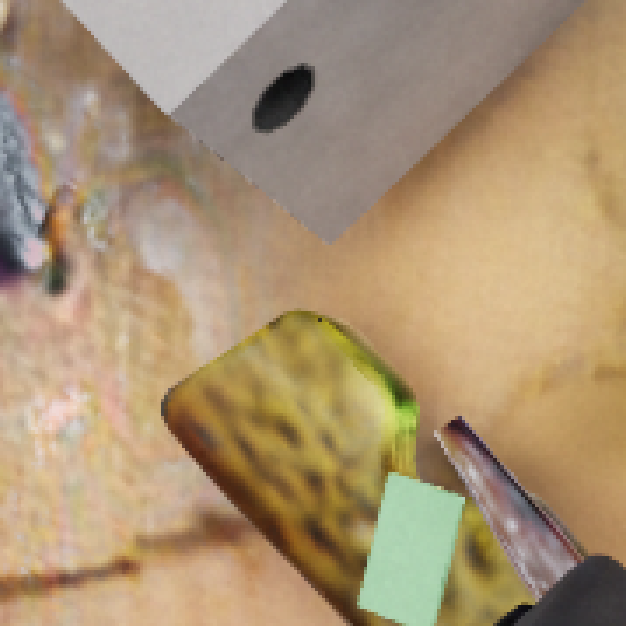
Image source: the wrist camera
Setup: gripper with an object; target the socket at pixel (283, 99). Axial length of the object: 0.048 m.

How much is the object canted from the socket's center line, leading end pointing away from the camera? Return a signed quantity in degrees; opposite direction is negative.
-9

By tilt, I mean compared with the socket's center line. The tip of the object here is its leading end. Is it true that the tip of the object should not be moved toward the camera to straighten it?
Yes

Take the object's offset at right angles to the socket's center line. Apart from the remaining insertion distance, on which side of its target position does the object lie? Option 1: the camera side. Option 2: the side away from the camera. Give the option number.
1

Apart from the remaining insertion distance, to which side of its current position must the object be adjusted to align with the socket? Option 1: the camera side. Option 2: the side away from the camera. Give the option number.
2

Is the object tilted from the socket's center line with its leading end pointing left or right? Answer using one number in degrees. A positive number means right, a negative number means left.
7

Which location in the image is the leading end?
[446, 422]

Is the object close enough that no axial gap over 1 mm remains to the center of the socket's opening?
no

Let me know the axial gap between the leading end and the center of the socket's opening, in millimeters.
34 mm

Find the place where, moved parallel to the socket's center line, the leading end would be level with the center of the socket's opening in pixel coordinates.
[197, 149]
